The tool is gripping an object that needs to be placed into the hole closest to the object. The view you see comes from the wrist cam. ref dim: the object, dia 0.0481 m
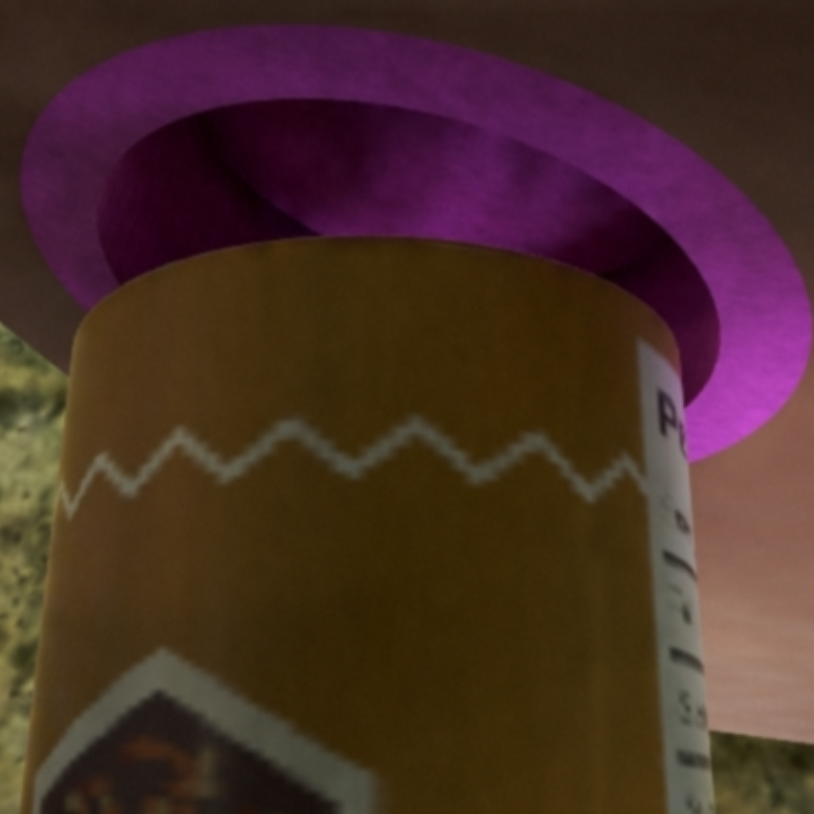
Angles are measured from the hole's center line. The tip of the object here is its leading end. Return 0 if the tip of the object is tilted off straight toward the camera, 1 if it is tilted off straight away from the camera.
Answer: 0
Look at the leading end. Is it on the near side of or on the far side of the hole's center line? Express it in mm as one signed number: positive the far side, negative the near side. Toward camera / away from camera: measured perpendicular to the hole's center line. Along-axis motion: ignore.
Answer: 0.2
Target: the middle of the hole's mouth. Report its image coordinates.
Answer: (396, 314)
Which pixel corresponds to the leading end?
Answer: (373, 373)
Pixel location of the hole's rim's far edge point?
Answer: (363, 434)
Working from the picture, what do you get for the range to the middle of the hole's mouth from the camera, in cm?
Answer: 9.8 cm
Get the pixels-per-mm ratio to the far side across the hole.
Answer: 6.0
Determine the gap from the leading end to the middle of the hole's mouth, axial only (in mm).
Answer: 5.7
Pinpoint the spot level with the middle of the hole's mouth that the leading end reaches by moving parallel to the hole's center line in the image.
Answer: (389, 314)
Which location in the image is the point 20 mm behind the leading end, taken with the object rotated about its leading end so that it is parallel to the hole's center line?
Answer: (310, 604)
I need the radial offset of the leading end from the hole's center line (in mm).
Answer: 0.6
